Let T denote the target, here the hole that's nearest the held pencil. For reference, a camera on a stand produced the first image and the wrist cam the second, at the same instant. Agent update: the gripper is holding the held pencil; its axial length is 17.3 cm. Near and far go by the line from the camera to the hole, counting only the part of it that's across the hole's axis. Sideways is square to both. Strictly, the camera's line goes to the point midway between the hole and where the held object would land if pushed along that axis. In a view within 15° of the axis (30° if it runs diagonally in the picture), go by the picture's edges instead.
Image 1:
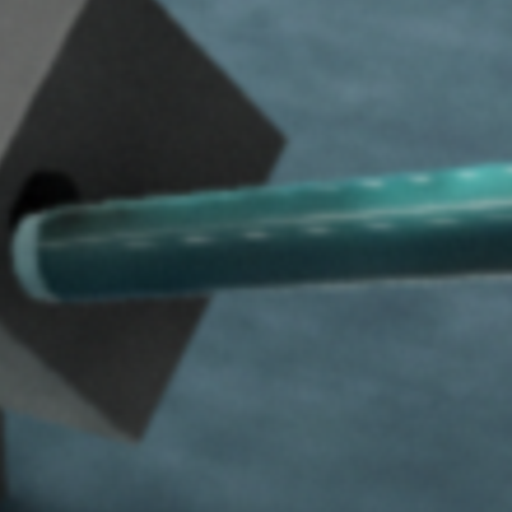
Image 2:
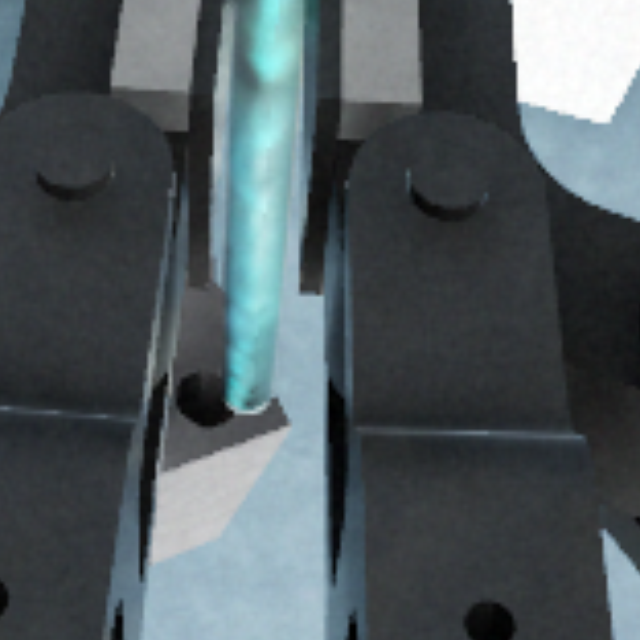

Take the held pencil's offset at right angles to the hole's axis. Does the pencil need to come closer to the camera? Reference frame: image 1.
No.
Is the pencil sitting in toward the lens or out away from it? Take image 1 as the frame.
in
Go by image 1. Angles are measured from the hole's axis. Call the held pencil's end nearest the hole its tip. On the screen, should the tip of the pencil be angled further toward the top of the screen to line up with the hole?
Yes
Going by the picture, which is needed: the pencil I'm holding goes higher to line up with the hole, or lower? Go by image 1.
higher
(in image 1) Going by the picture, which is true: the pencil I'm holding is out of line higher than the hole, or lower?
lower
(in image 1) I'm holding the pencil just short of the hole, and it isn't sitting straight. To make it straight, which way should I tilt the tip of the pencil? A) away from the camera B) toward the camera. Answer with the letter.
A
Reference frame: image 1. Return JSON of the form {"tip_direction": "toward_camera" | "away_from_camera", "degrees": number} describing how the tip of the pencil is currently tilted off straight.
{"tip_direction": "toward_camera", "degrees": 9}
